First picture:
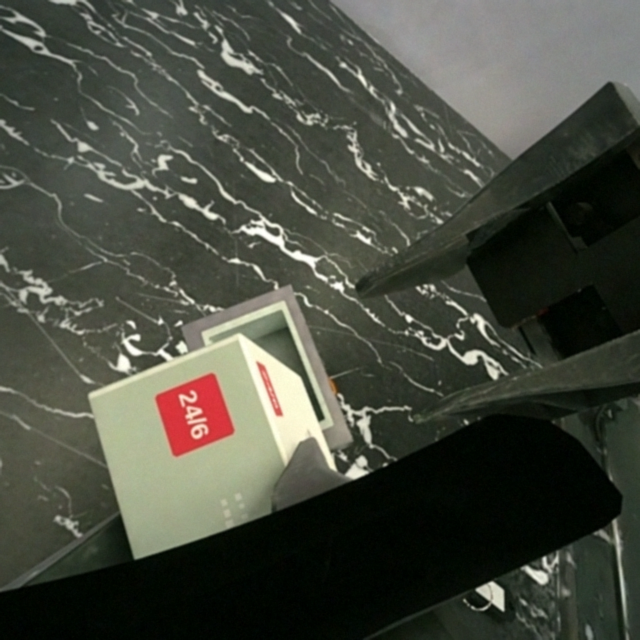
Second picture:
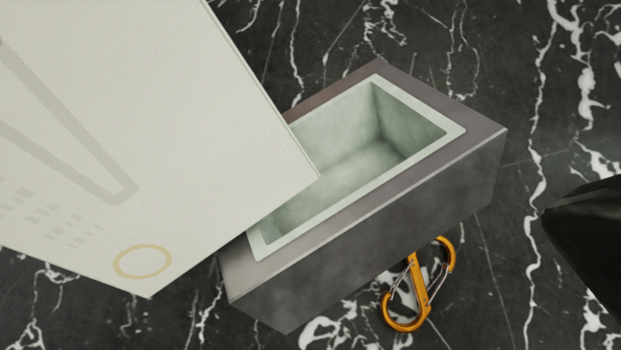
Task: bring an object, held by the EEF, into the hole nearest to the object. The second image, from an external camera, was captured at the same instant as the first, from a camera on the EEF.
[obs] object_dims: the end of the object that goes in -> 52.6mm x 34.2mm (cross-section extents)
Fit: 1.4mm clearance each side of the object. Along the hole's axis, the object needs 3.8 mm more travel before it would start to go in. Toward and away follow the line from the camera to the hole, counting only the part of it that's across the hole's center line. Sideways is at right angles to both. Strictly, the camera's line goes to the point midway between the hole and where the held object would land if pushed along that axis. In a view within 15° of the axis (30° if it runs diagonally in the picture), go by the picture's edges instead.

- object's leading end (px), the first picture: [285, 448]
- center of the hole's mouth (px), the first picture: [265, 377]
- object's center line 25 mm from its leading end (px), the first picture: [275, 452]
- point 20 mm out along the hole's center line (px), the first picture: [257, 368]
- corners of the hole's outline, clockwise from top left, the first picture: [208, 337], [282, 308], [325, 419], [246, 451]
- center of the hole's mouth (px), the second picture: [327, 149]
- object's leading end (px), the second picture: [223, 196]
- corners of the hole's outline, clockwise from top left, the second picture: [233, 162], [370, 80], [449, 133], [266, 246]
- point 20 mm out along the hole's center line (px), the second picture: [304, 95]
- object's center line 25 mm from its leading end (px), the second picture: [154, 136]
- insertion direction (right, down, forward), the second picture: [0.32, 0.61, 0.72]
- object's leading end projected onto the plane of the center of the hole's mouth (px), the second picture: [230, 203]
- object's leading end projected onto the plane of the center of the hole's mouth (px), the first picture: [286, 448]
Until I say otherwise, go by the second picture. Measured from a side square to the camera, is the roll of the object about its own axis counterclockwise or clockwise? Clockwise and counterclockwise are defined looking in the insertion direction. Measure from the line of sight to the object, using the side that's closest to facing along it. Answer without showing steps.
clockwise
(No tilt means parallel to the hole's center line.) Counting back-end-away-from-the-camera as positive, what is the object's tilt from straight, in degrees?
3 degrees
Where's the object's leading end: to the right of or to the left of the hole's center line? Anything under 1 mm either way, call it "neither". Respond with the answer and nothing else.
left
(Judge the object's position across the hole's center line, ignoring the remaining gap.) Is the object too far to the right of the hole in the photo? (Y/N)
N
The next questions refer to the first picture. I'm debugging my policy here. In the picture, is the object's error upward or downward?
Downward
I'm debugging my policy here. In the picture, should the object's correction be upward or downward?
Upward
